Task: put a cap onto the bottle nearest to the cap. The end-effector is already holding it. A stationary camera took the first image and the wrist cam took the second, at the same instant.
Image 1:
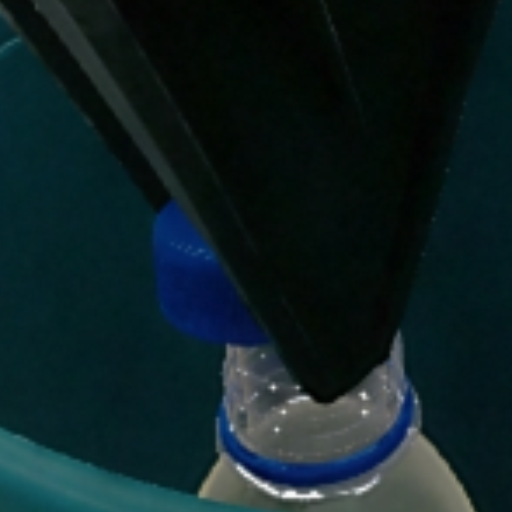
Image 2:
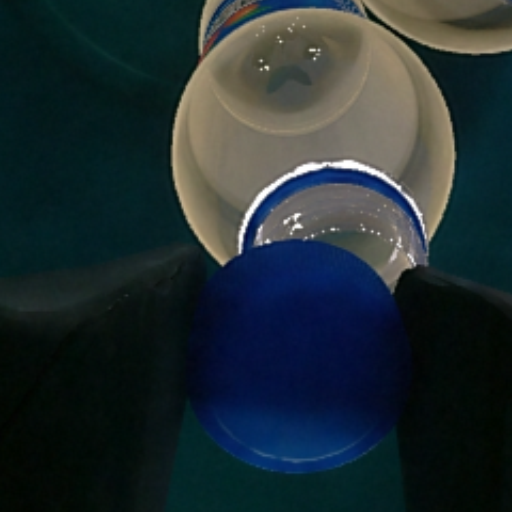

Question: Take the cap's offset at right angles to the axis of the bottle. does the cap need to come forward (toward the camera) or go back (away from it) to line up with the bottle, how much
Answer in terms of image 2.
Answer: forward, 2 mm
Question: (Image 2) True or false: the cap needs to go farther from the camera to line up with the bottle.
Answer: False
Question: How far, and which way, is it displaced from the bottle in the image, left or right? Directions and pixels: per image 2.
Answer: 8 mm left
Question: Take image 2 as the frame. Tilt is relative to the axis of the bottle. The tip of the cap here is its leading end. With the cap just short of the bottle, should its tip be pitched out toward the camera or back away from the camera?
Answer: Out toward the camera
